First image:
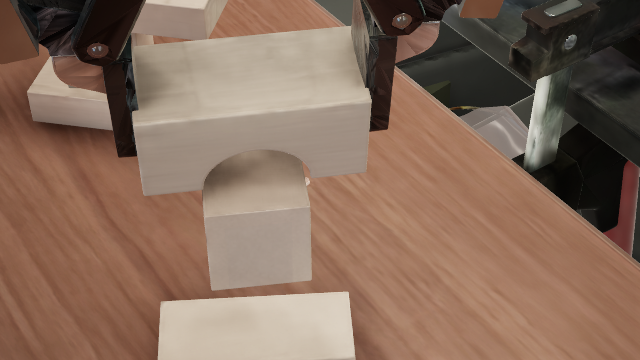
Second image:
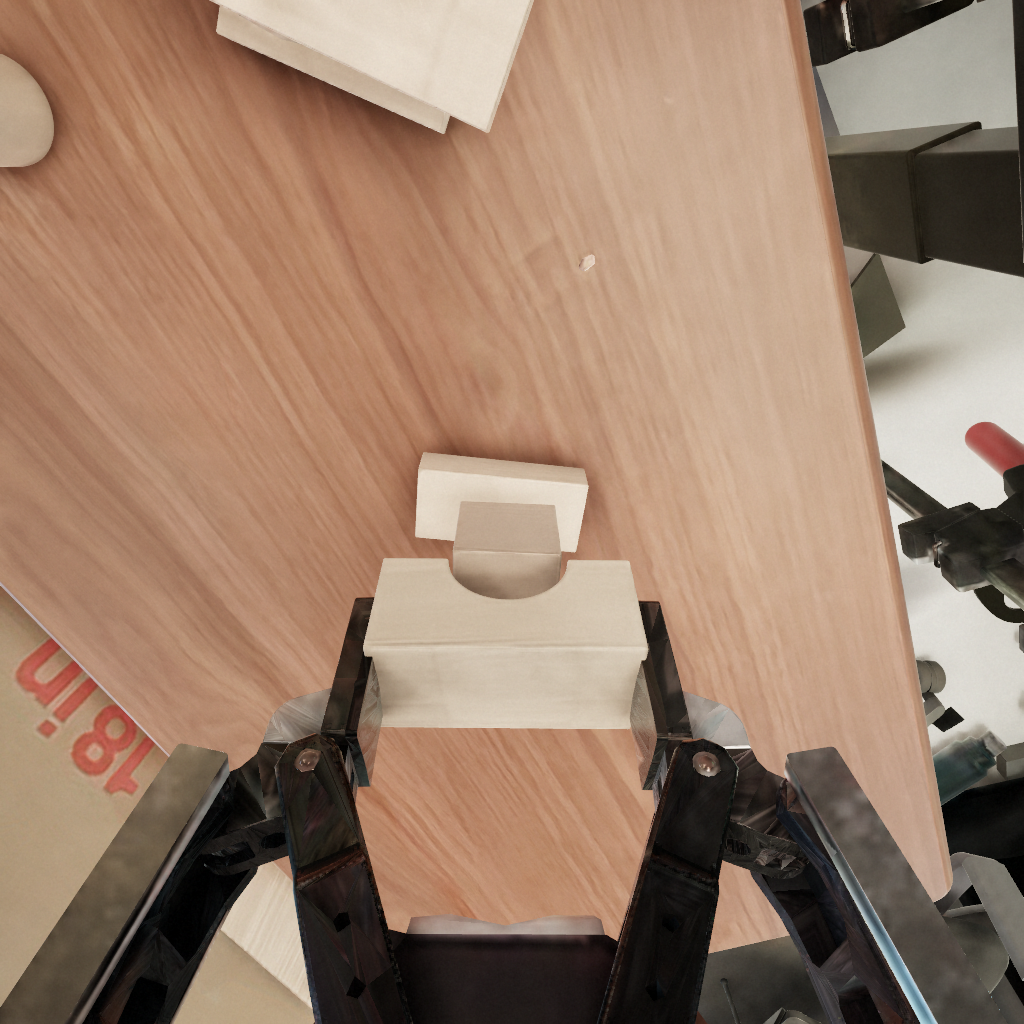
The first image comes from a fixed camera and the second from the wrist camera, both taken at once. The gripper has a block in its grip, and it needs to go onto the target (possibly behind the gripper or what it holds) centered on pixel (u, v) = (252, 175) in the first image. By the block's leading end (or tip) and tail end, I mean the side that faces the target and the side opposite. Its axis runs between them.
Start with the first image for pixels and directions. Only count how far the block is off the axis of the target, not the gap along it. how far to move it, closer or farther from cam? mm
closer, 4.8 mm
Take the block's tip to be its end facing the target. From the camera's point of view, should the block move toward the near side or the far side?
Toward the near side.
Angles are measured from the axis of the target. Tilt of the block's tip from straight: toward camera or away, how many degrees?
Away, 8.9°
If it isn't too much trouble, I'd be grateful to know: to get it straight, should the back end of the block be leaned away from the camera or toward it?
Away
